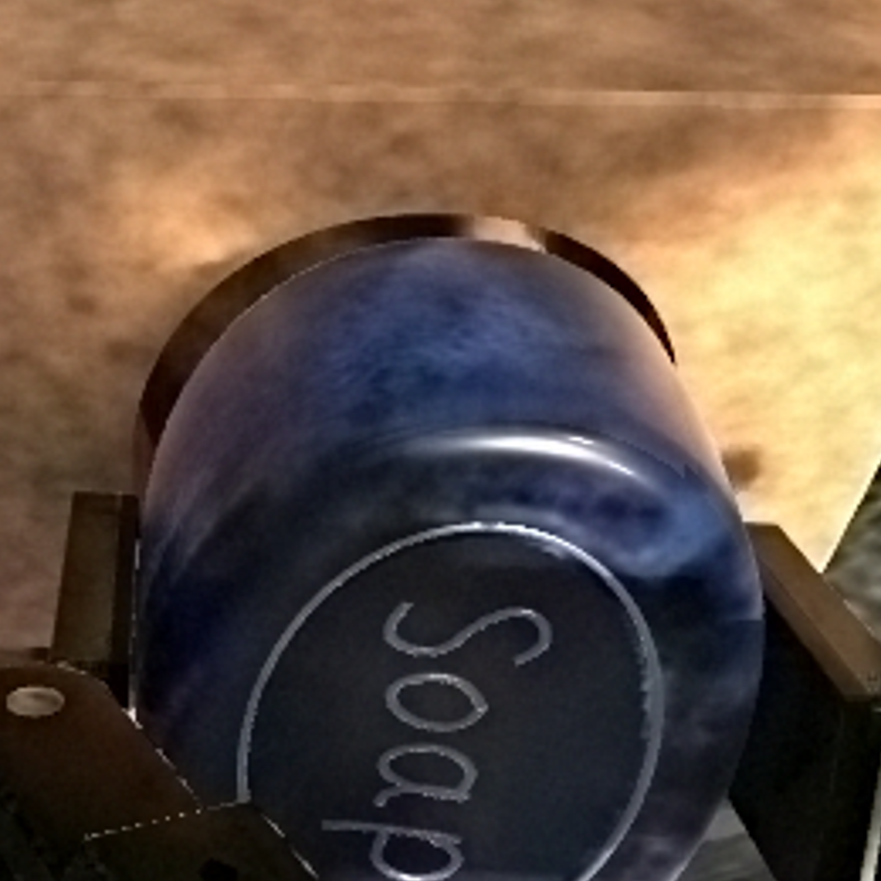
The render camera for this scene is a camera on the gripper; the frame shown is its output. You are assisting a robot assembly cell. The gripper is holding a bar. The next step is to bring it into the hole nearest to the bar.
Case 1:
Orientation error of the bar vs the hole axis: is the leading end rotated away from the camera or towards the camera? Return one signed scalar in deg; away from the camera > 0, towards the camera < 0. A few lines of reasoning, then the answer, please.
Leading end at [408, 549]
20 mm back along its center line: [433, 688]
If it were straight, that would be at [423, 722]
The difference has a component of 26.8 px towards the camera
At about 5.62 px/mm, that's 26.8 / 5.62 = 4.8 mm
Its tail end leans asin(4.8 / 20) = 14° that way, so its leading end points away from the camera
=> 14

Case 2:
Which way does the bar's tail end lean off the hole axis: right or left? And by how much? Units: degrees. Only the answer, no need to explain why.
Right, 3°

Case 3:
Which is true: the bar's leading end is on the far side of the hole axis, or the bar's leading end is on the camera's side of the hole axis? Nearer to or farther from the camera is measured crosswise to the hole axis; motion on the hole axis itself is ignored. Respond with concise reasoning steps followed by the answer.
Leading end at [408, 549], hole at [395, 478]
Gap along the axis ≈ 13.5 mm
Pushed straight in, it lands at [399, 446]
Its miss has a component of 31.7 px towards the camera
Scale that way ≈ 5.88 px/mm
Offset = 31.7 / 5.88 = 5.4 mm
=> Camera's side

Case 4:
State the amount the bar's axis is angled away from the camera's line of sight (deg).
40°

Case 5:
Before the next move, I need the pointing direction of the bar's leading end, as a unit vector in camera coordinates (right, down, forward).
[0.00, -0.60, 0.80]

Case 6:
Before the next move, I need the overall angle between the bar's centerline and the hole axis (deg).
14°
